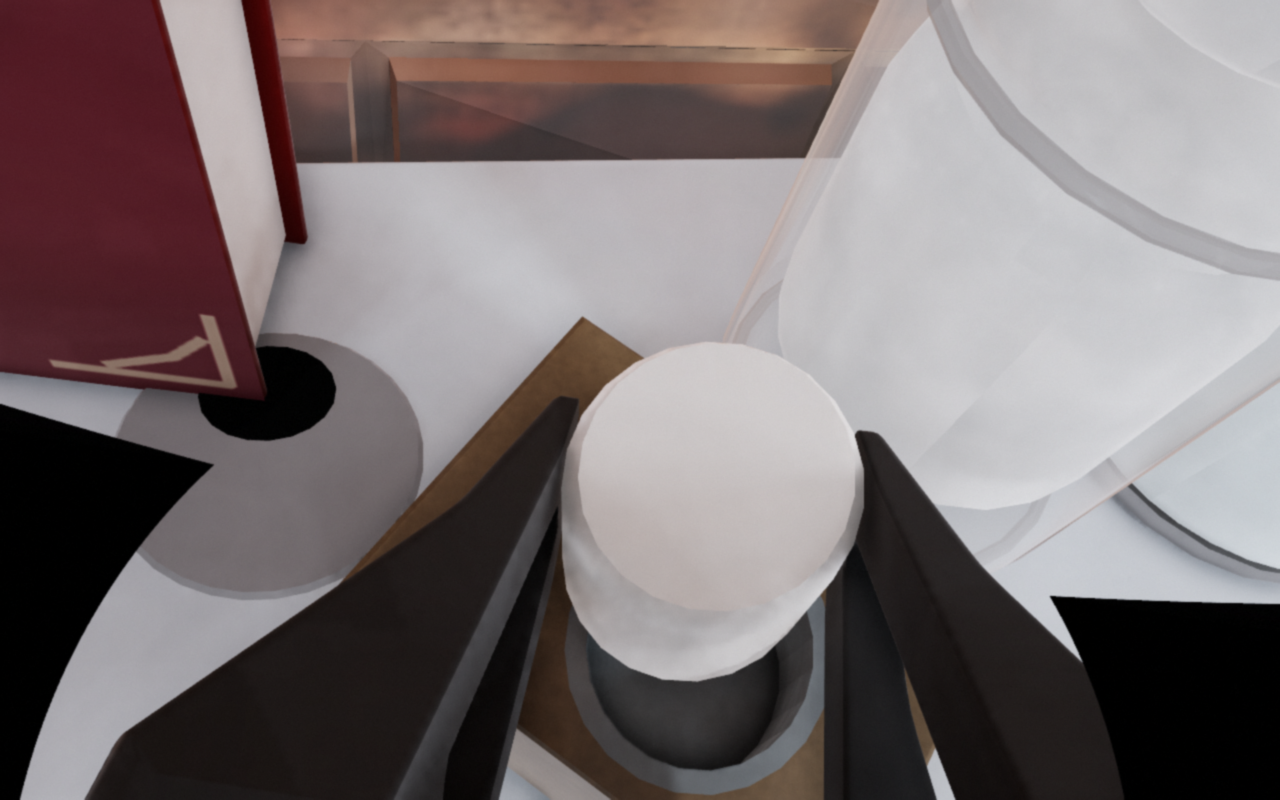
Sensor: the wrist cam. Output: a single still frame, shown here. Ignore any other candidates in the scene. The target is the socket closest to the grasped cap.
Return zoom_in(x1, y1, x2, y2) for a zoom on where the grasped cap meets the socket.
zoom_in(370, 160, 1000, 790)
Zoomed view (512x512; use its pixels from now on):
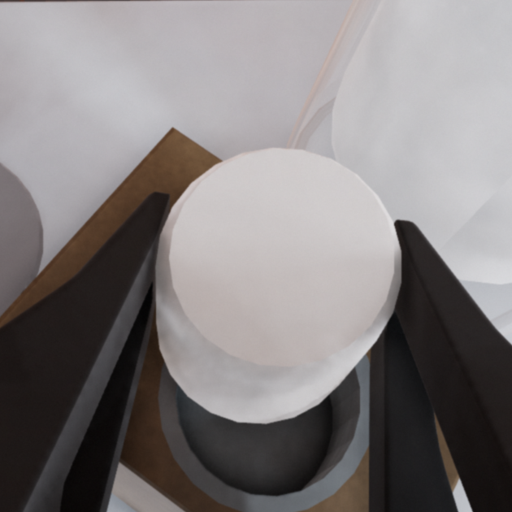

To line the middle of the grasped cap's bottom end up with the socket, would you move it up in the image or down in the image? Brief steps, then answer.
Lower end at (260, 314), socket at (270, 392)
Gap along the axis ≈ 20.3 mm
Pushed straight in, it lands at (236, 351)
Its miss has a component of 39.1 px up in the image
Scale that way ≈ 5.01 px/mm
Offset = 39.1 / 5.01 = 7.8 mm
Final answer: down

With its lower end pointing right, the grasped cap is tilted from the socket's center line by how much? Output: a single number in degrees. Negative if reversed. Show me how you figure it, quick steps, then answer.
Lower end at (260, 314)
20 mm back along its center line: (274, 275)
If it were straight, that would be at (290, 269)
The difference has a component of 16.6 px left
At about 6.32 px/mm, that's 16.6 / 6.32 = 2.6 mm
Its tail end leans asin(2.6 / 20) = 7° that way, so its lower end points right
Final answer: +7

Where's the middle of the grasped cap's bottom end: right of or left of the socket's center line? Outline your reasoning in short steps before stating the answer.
Lower end at (260, 314), socket at (270, 392)
Gap along the axis ≈ 20.3 mm
Pushed straight in, it lands at (236, 351)
Its miss has a component of 33.4 px left
Scale that way ≈ 4.98 px/mm
Offset = 33.4 / 4.98 = 6.7 mm
Final answer: left

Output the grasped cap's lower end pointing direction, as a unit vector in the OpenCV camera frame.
[-0.06, 0.44, 0.90]

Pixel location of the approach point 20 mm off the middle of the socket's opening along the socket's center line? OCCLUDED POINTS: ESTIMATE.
(298, 360)

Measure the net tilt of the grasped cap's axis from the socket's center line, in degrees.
8°
